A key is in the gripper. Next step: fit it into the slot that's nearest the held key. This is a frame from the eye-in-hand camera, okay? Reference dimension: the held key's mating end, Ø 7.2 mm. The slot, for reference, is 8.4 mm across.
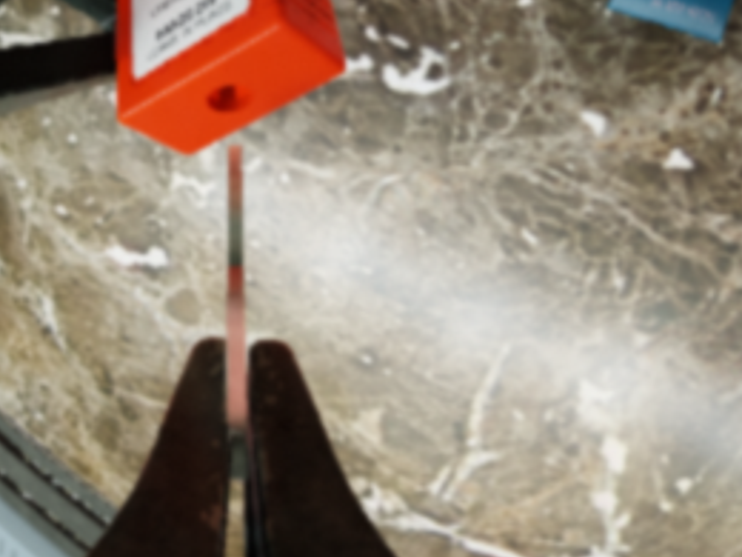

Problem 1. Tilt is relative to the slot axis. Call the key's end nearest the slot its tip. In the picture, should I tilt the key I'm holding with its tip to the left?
Yes

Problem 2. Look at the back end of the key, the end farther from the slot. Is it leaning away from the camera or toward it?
Toward it

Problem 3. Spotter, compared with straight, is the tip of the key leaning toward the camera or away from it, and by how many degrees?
Away from the camera, 18°

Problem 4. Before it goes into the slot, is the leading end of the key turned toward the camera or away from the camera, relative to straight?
away
